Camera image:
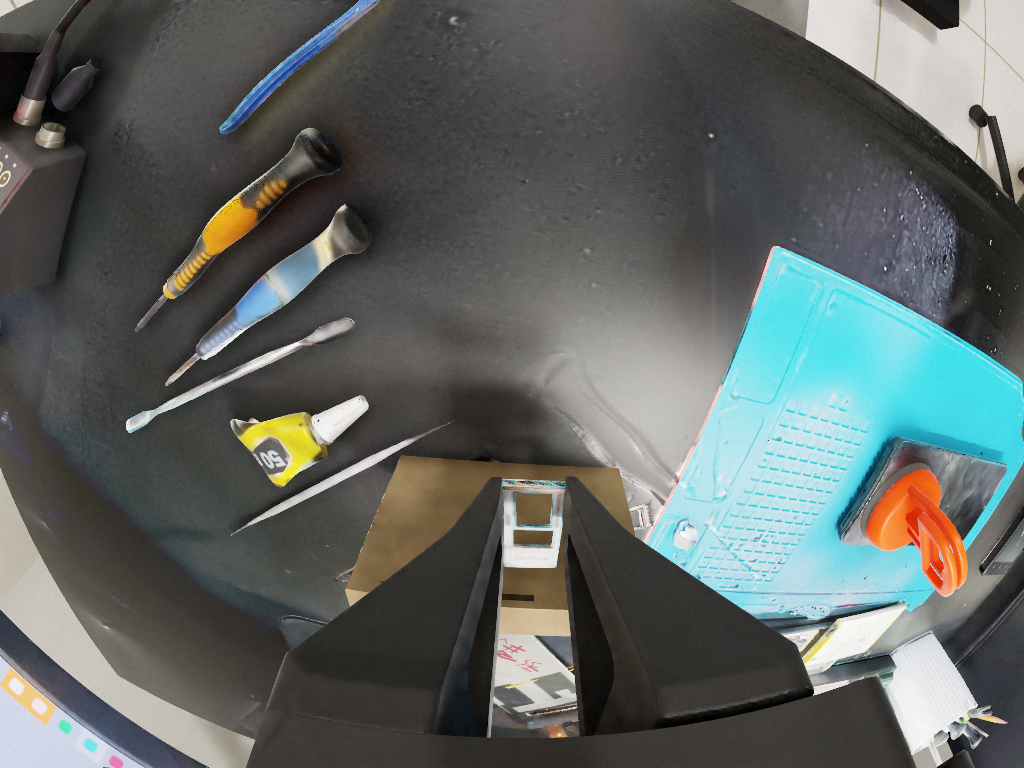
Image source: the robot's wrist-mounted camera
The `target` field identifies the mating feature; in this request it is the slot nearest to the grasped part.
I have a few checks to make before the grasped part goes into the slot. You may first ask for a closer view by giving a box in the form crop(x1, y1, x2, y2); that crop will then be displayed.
crop(390, 390, 640, 640)
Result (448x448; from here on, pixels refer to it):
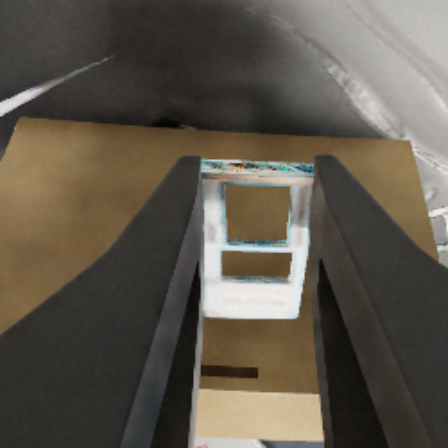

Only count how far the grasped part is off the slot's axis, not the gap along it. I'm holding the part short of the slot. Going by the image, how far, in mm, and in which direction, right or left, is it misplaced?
6 mm, right

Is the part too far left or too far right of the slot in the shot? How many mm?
Right, 6 mm

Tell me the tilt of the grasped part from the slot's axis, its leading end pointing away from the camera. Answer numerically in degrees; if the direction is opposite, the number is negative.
9

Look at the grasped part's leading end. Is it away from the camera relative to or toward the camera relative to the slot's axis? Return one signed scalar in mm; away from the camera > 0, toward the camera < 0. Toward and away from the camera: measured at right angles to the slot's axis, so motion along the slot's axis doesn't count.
-1

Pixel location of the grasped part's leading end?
(250, 316)

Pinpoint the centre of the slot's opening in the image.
(209, 370)

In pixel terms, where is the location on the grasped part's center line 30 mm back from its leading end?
(260, 202)

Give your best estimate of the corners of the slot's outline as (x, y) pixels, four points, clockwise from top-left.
(162, 361), (258, 367), (258, 378), (160, 372)

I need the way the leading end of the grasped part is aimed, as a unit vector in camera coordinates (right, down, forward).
[-0.02, 0.82, 0.57]

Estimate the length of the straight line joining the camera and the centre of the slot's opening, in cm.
15.8 cm

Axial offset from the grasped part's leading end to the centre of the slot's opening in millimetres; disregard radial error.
17 mm

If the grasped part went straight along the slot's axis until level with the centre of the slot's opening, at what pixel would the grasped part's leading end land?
(243, 375)

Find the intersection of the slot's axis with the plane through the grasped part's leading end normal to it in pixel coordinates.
(213, 311)

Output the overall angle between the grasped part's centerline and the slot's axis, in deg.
9 degrees
